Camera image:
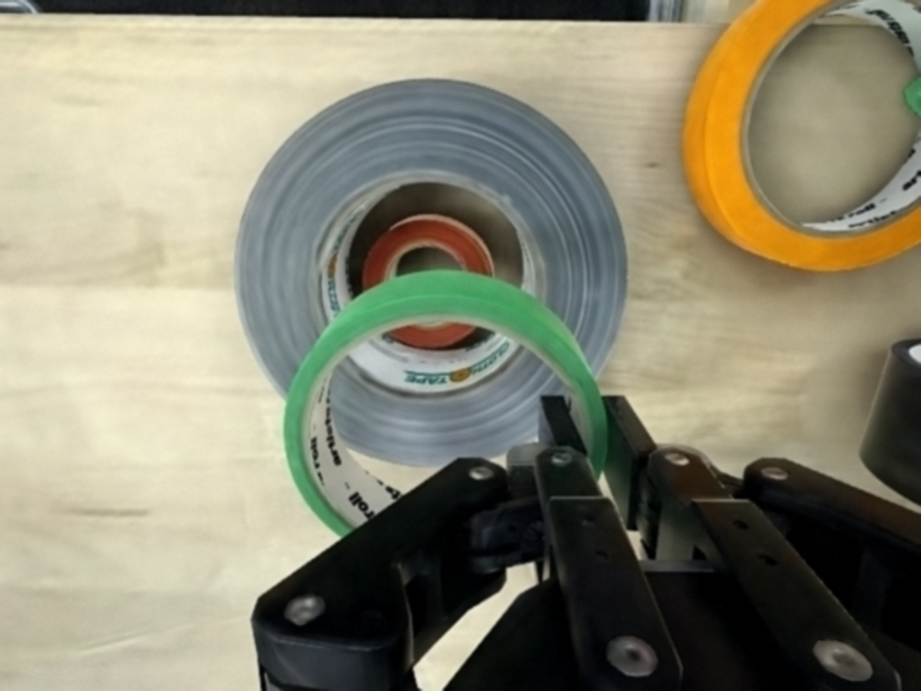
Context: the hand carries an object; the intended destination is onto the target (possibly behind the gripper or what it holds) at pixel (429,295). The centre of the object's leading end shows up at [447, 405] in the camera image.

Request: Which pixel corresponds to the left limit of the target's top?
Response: [232, 251]
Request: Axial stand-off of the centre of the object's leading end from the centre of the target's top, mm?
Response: Unclear when looking along the axis: about 25 to 46 mm. A look from the side would settle it.
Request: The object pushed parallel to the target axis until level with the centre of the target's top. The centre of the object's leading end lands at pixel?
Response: [452, 372]
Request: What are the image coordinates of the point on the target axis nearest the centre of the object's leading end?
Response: [421, 317]
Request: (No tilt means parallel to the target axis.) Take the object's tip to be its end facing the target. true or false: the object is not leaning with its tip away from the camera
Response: true
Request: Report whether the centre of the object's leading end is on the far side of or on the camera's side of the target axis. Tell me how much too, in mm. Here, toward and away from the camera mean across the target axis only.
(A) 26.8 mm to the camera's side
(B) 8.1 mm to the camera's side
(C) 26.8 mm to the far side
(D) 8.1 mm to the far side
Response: C
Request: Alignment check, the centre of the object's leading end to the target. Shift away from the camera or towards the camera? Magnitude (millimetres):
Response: Towards, 26.8 mm
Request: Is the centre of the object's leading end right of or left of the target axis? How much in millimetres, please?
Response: Right, 14.1 mm
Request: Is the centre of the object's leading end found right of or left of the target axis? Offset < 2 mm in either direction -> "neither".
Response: Right
